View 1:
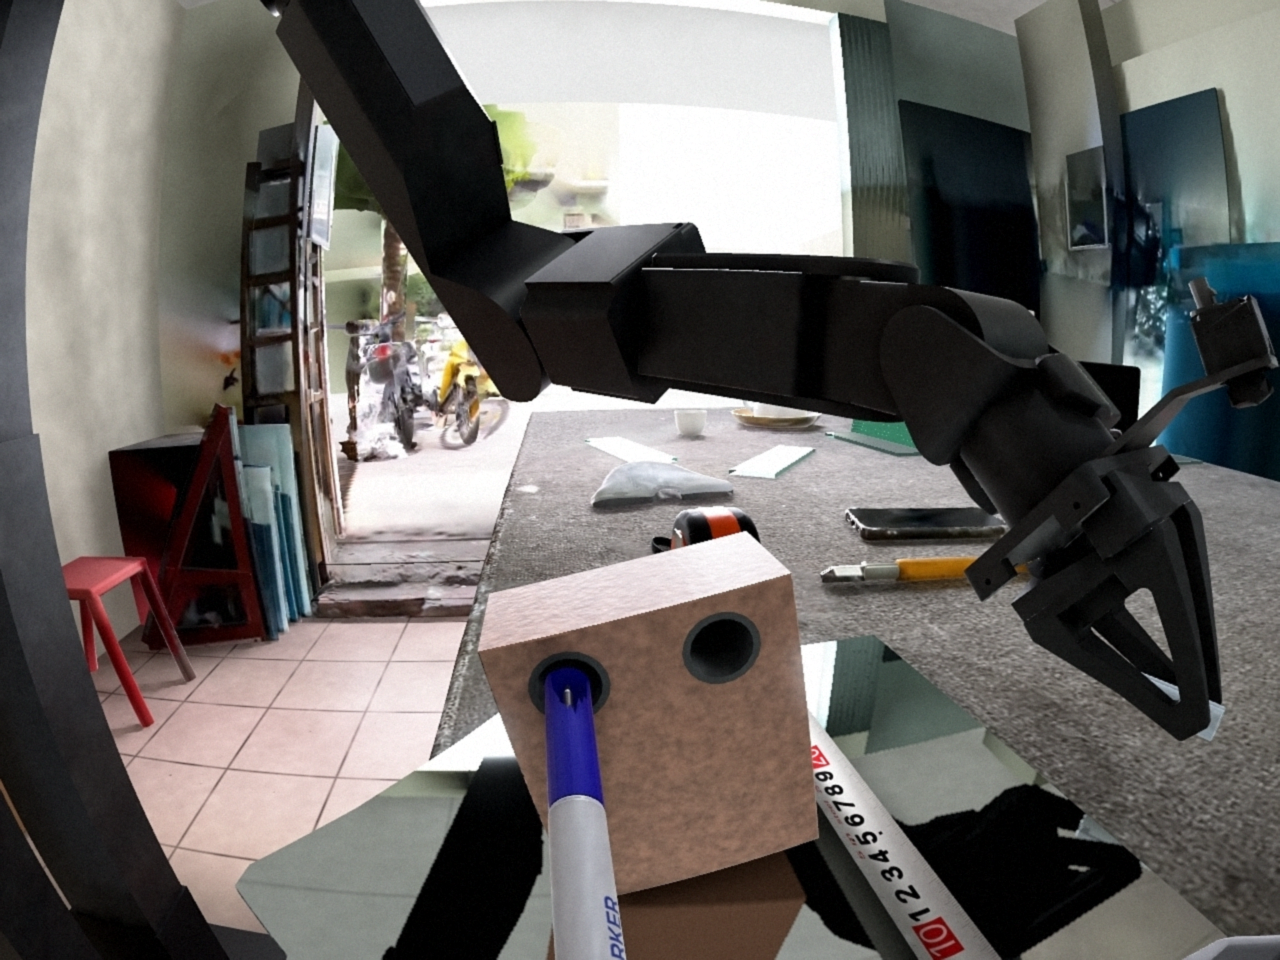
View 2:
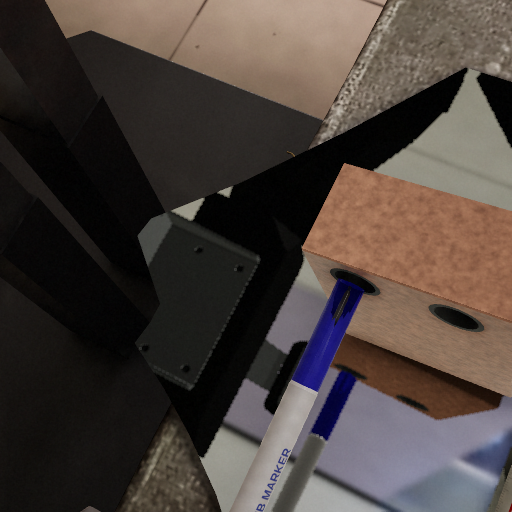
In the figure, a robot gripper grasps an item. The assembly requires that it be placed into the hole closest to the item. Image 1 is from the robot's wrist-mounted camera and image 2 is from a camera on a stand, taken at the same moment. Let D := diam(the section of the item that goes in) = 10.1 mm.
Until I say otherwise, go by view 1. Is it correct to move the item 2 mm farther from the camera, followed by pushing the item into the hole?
Not yet. Swing the item's back end 8° closer to the camera, pivoting on its leading end. Then make that move, and slide it straight in.
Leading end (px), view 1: (567, 684)
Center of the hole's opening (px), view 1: (569, 687)
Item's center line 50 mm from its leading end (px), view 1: (581, 862)
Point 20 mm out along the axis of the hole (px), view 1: (574, 736)
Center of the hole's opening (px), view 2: (354, 282)
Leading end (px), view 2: (351, 284)
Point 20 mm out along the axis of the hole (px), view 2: (331, 332)
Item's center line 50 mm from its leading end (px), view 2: (289, 417)
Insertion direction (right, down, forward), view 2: [0.44, -0.86, 0.27]
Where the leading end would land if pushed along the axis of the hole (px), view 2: (353, 279)
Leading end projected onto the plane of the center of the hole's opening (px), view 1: (566, 679)

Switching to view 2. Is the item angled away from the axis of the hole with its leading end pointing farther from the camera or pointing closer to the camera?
Closer

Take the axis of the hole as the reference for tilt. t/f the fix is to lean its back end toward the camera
true
